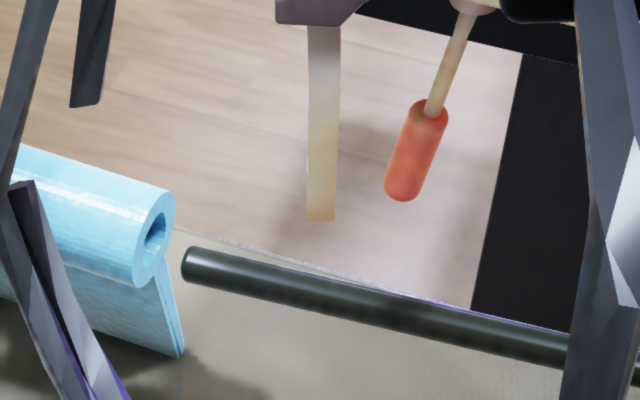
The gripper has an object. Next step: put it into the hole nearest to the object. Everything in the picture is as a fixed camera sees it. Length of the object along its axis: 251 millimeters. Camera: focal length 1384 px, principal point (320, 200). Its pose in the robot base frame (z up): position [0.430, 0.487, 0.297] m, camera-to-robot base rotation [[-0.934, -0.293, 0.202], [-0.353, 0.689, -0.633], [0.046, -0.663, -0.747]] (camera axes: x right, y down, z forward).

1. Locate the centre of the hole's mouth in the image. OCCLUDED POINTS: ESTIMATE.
(154, 239)
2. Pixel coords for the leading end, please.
(183, 262)
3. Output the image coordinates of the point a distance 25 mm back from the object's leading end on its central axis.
(290, 287)
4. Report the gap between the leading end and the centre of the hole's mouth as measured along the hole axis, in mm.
7
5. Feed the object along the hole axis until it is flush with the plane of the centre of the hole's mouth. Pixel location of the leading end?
(154, 252)
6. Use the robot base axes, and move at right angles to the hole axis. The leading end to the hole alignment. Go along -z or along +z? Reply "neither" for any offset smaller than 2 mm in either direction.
+z
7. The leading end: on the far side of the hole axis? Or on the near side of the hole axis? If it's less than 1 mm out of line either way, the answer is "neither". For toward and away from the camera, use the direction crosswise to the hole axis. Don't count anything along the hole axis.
far side
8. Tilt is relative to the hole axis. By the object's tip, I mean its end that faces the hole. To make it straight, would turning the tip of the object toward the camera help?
No
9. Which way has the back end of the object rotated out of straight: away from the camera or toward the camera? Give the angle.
Away from the camera, 3°
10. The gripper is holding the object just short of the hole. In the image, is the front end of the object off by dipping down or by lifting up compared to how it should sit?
down
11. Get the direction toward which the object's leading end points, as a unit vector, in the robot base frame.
[0.99, 0.10, -0.01]
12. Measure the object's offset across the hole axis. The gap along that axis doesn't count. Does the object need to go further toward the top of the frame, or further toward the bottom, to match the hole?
Further toward the top
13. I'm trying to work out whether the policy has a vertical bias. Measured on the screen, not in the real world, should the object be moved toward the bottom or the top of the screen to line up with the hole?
Top
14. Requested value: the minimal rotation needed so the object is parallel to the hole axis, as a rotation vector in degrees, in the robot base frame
[0, 0, -6]
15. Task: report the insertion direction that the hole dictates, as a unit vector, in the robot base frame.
[1.00, 0.00, 0.00]
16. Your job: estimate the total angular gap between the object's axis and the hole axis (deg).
6
